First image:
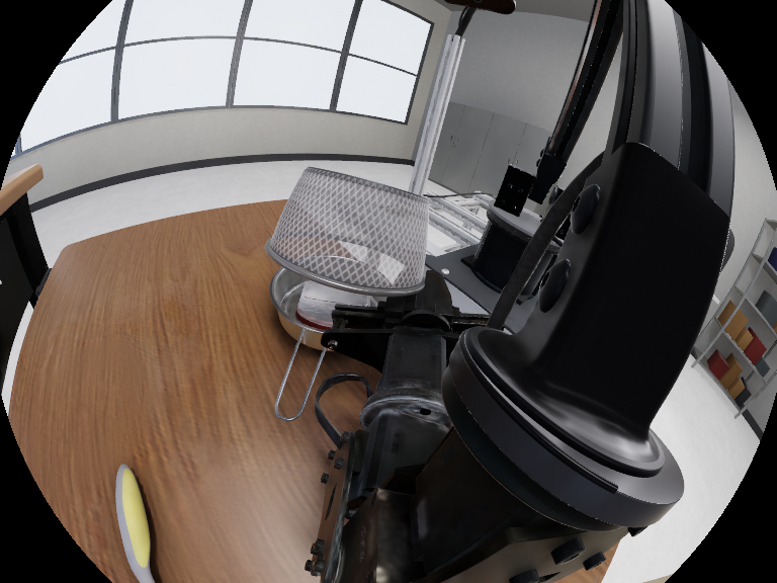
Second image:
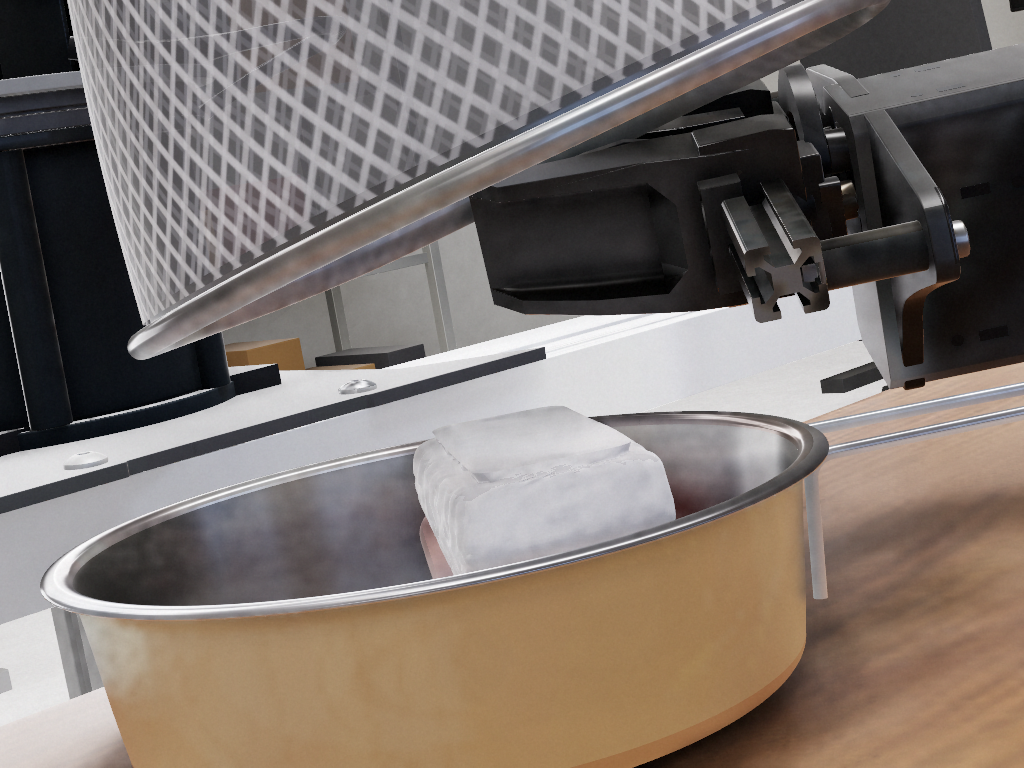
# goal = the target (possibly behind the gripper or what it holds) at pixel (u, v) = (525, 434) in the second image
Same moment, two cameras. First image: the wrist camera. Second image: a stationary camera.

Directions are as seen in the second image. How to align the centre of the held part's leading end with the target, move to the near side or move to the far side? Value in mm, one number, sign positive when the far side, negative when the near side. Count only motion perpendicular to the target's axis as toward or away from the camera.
-4.5
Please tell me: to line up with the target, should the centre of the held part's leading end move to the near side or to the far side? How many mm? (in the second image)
4.5 mm to the near side
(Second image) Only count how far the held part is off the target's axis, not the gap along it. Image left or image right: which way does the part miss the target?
Image right
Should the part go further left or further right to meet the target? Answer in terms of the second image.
left
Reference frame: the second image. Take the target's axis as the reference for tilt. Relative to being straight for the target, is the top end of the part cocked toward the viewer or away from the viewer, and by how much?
Away from the viewer, 2.8°
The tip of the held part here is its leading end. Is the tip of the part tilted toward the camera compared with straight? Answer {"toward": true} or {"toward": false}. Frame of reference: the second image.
{"toward": true}
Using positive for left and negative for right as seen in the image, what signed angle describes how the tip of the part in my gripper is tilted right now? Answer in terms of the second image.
-15.6°
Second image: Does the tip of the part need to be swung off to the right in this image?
No.
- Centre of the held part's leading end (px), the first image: (346, 261)
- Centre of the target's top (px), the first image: (336, 293)
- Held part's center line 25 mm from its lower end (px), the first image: (356, 225)
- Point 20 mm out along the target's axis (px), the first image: (339, 271)
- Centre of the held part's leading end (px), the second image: (512, 195)
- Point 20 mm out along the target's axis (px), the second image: (500, 290)
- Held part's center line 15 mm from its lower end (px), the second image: (464, 94)
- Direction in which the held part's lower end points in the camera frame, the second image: [0.43, 0.90, 0.07]
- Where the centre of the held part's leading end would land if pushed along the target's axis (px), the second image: (551, 424)
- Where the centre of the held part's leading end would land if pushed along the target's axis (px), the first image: (341, 297)
